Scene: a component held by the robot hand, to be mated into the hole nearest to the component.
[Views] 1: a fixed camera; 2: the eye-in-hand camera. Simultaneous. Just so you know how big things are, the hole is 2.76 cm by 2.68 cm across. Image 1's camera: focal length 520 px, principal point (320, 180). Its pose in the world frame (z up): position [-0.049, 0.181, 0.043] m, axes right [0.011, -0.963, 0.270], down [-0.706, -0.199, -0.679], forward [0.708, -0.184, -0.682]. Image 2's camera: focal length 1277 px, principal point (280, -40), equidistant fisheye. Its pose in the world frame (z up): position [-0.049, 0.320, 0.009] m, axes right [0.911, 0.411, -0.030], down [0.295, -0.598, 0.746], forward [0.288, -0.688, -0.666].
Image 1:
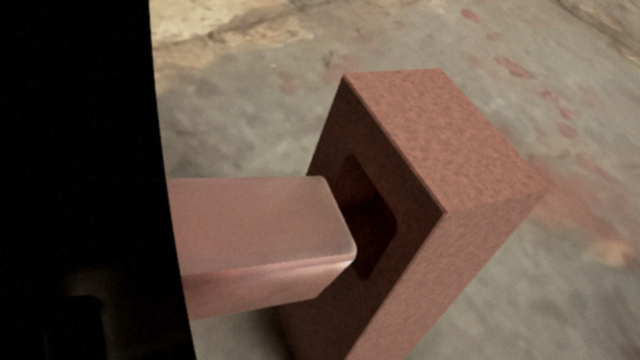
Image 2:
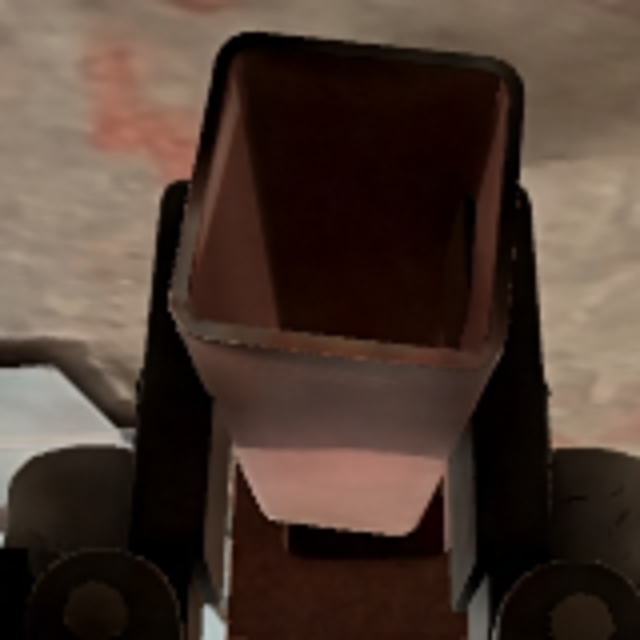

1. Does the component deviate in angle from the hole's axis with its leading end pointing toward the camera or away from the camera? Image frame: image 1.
away
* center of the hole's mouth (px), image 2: (367, 477)
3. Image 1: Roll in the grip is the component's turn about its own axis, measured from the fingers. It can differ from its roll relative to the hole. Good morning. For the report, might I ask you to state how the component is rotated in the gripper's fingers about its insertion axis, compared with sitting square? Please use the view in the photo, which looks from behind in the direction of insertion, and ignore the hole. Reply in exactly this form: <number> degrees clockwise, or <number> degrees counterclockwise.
6.4 degrees clockwise
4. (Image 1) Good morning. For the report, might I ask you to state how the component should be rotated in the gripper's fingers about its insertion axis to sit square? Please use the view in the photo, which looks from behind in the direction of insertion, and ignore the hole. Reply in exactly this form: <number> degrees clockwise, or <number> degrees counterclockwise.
6.4 degrees counterclockwise
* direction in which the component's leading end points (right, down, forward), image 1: [0.81, -0.02, 0.59]
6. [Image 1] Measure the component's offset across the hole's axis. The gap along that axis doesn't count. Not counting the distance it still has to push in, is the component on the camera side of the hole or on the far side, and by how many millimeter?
On the camera side, 1.8 mm.
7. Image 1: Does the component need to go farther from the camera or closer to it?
Farther from the camera, by 1.8 mm.
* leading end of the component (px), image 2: (347, 449)
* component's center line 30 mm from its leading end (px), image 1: (207, 249)
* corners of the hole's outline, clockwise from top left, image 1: (349, 148), (401, 224), (363, 286), (321, 213)
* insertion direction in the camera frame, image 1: [0.86, -0.15, 0.49]
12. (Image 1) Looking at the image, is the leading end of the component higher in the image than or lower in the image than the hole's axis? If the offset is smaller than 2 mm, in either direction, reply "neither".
lower
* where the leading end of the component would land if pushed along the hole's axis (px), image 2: (347, 478)
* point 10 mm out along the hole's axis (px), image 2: (368, 457)
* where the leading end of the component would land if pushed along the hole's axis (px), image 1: (362, 227)
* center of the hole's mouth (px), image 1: (356, 218)
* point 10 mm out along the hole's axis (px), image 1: (325, 225)
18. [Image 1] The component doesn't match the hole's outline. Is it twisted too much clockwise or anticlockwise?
clockwise
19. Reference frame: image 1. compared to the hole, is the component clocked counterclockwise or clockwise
clockwise
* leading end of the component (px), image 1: (316, 237)
